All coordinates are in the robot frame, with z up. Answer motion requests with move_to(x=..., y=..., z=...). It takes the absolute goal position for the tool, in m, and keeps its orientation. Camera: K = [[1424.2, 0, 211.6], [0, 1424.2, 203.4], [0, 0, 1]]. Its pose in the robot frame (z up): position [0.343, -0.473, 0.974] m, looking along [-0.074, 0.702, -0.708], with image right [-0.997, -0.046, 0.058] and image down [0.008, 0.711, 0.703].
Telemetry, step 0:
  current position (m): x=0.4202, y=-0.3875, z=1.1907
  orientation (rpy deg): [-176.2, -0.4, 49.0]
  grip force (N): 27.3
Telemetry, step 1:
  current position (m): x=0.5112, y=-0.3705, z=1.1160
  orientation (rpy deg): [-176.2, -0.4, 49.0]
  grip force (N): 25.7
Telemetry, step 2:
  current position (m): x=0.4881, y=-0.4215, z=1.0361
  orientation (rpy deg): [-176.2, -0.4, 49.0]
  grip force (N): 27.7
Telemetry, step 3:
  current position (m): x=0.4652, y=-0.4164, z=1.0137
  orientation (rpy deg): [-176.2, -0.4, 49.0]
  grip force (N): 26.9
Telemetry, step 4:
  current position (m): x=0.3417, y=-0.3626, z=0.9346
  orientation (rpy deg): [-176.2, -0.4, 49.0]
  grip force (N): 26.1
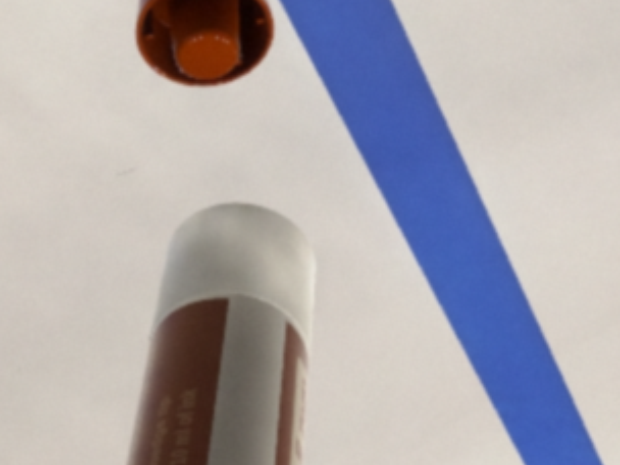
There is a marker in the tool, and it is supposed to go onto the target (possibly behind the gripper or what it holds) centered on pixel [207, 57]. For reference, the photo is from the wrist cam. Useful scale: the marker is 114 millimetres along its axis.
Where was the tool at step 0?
x=0.4202, y=-0.3875, z=1.1907

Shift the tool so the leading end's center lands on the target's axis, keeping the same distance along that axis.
move_to(x=0.3438, y=-0.3648, z=0.9346)

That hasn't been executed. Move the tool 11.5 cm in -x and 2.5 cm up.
move_to(x=0.2267, y=-0.3626, z=0.9596)
